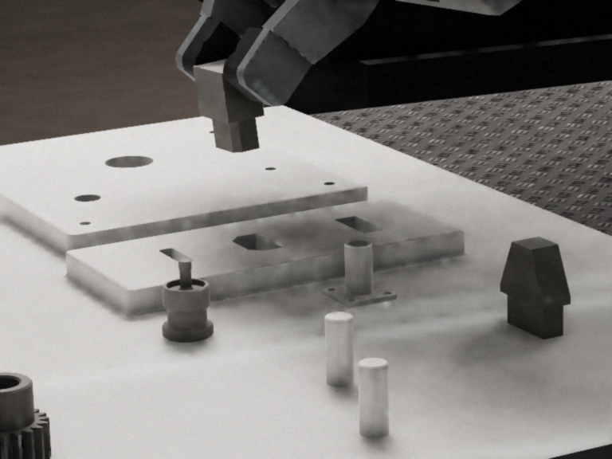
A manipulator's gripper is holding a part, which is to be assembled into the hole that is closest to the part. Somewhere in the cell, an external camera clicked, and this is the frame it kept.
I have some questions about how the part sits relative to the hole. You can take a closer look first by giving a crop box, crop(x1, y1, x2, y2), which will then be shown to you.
crop(70, 20, 350, 300)
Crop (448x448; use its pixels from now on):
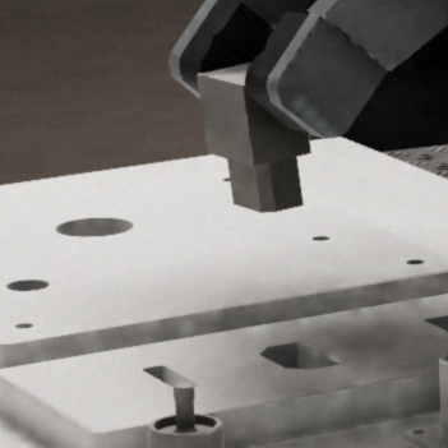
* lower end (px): (266, 203)
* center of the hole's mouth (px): (295, 356)
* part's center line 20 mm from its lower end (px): (252, 103)
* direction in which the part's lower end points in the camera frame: [0.13, 0.96, 0.25]
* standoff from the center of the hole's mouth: 30.9 mm
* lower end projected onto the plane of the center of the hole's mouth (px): (271, 357)
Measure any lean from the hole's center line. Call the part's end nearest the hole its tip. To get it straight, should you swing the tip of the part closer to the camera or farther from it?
farther
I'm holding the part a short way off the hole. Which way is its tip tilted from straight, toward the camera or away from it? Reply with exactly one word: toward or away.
toward
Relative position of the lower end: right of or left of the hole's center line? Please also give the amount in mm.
left, 4.7 mm
